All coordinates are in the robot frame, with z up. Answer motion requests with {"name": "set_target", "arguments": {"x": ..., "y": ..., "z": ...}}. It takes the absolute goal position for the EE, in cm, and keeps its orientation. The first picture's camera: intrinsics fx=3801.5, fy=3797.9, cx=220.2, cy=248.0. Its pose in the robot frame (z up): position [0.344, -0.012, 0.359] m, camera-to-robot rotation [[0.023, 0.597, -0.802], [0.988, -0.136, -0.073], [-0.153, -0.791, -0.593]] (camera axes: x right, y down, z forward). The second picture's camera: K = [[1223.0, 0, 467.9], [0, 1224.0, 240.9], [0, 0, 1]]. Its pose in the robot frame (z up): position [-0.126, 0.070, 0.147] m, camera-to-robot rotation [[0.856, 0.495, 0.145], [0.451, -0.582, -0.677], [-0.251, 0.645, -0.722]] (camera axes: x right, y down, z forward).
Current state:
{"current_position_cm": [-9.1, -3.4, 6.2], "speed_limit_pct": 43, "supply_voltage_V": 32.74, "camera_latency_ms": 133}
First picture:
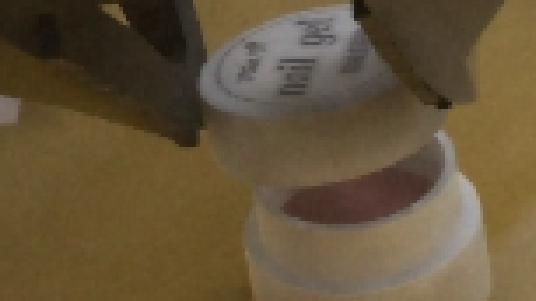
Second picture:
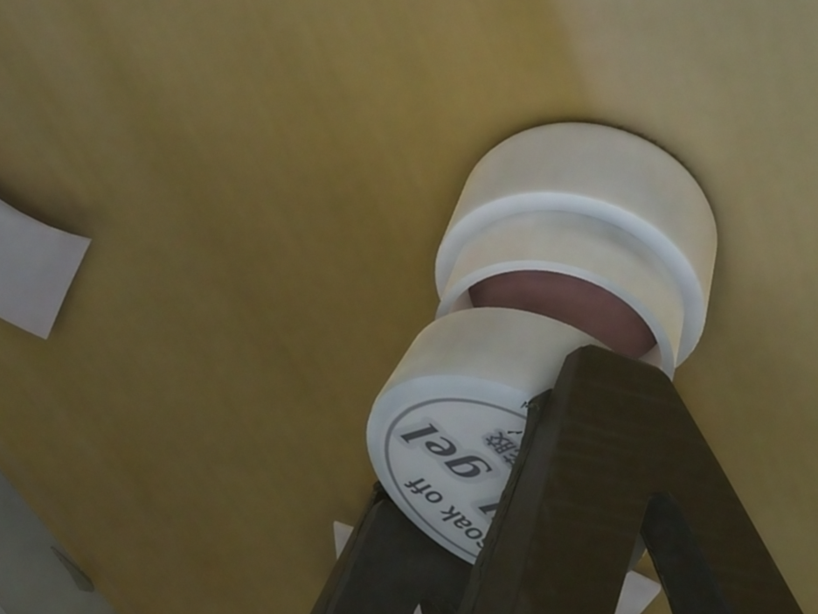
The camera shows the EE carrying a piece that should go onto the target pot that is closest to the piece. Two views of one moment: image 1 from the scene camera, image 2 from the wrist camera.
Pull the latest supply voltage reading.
32.74 V
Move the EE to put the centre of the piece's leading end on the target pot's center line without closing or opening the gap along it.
{"name": "set_target", "arguments": {"x": -9.2, "y": -3.2, "z": 6.2}}
